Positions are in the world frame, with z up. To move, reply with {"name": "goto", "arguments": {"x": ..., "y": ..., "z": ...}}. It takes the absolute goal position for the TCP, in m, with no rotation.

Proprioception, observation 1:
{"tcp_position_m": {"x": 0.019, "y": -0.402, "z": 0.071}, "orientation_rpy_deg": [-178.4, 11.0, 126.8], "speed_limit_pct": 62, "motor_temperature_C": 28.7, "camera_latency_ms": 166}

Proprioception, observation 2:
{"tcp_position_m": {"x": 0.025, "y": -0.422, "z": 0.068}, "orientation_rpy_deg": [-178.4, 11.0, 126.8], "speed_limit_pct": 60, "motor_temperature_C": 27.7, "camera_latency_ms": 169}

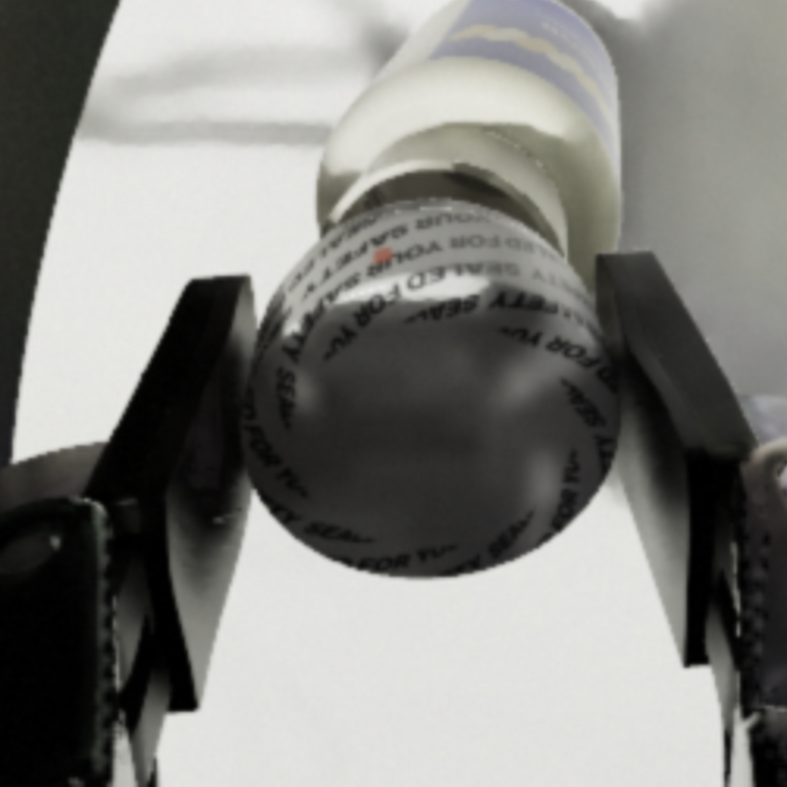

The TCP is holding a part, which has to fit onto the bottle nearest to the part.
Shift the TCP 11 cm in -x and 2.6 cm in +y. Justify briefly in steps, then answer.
Now at {"x": 0.025, "y": -0.422, "z": 0.068}
Move by {"x": -0.110, "y": 0.026, "z": 0.000}
x: 0.025 - 0.110 = -0.085
y: -0.422 + 0.026 = -0.396
z: 0.068 + 0.000 = 0.068
Final answer: {"name": "goto", "arguments": {"x": -0.085, "y": -0.396, "z": 0.068}}
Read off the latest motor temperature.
27.7 C
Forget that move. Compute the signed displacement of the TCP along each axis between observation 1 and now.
{"x": 0.006, "y": -0.020, "z": -0.003}
